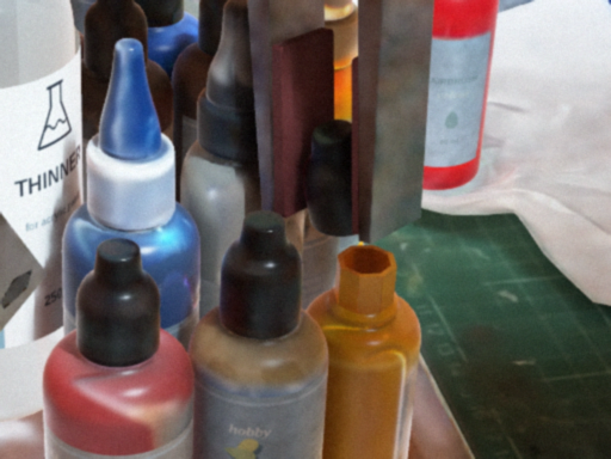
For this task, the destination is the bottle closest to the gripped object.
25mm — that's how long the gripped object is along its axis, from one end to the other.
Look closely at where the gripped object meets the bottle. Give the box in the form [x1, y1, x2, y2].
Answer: [230, 60, 490, 320]
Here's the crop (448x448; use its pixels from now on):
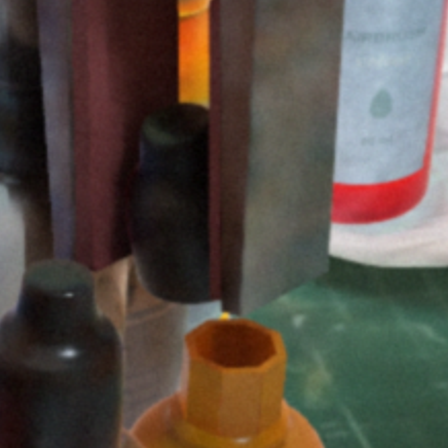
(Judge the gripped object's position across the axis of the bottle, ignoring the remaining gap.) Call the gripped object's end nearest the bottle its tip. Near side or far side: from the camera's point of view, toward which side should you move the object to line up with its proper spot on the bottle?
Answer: Near side
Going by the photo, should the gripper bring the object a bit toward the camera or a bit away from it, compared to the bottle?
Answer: A bit toward the camera, 3.0 mm.
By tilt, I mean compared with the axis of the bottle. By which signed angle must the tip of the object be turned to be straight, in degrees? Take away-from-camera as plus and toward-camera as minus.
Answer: -4°
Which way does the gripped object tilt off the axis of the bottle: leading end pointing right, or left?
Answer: right
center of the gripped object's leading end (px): [204, 265]
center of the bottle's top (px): [235, 345]
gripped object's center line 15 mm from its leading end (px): [186, 178]
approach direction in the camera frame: [-0.05, 0.84, 0.53]
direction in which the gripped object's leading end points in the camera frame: [0.18, 0.80, 0.57]
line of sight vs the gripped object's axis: 55°
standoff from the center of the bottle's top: 11.2 mm
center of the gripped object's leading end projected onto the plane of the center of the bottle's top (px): [199, 331]
